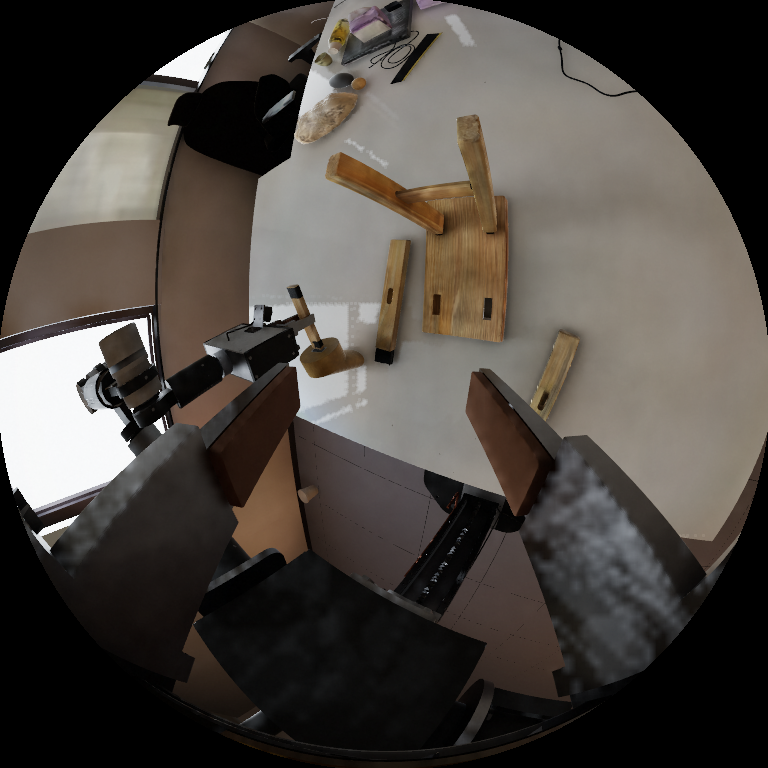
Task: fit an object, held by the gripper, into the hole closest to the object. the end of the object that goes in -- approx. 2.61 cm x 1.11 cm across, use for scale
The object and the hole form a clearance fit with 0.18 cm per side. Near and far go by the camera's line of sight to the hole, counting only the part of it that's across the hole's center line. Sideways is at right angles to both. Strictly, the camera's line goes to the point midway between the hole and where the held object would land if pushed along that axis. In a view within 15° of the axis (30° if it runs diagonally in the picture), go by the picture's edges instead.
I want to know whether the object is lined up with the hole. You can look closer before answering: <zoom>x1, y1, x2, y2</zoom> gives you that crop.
<zoom>250, 280, 350, 380</zoom>
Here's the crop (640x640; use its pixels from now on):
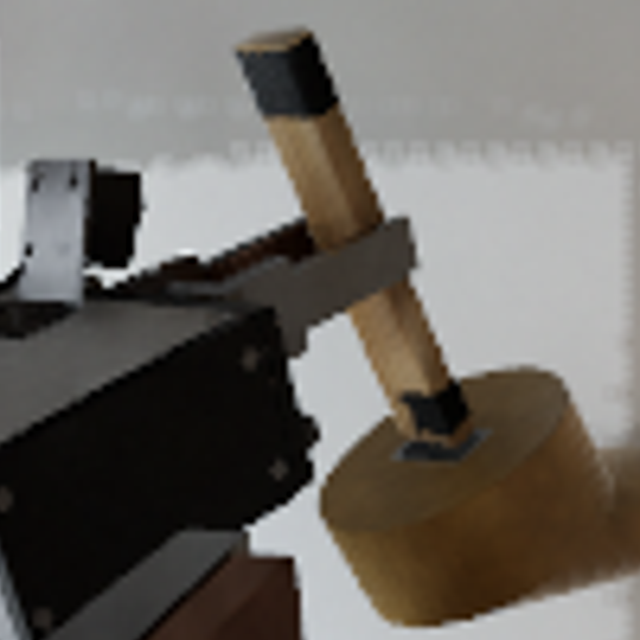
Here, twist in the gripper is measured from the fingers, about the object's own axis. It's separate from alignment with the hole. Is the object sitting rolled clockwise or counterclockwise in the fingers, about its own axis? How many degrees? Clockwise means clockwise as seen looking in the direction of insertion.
Hard to tell from this view: probably between 17 degrees clockwise and 18 degrees counterclockwise. A closer look or another angle would help.
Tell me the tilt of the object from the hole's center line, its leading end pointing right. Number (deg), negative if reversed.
-3
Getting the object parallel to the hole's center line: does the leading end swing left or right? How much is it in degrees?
Right, 3 degrees
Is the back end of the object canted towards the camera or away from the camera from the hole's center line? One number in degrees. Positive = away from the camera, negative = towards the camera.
-8
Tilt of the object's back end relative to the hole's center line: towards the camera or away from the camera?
Towards
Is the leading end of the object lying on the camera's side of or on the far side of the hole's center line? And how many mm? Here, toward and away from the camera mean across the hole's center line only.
Hard to tell from this view: somewhere between 9.0 mm to the camera's side and 11.0 mm to the far side. A closer look or another angle would help.
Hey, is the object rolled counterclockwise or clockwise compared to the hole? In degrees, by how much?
Can't tell exactly from this view: somewhere between 9 degrees clockwise and 27 degrees counterclockwise. A closer look or another angle would help.
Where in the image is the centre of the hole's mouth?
[439, 445]
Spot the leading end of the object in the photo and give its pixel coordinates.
[438, 433]
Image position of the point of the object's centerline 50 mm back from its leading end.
[380, 299]
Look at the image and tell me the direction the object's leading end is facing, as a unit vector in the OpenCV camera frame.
[0.20, 0.70, 0.69]
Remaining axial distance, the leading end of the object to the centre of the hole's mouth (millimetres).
3.1 mm
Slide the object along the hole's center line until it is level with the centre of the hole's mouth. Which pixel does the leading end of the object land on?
[442, 442]
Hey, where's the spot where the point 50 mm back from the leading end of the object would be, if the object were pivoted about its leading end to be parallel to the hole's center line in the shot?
[367, 296]
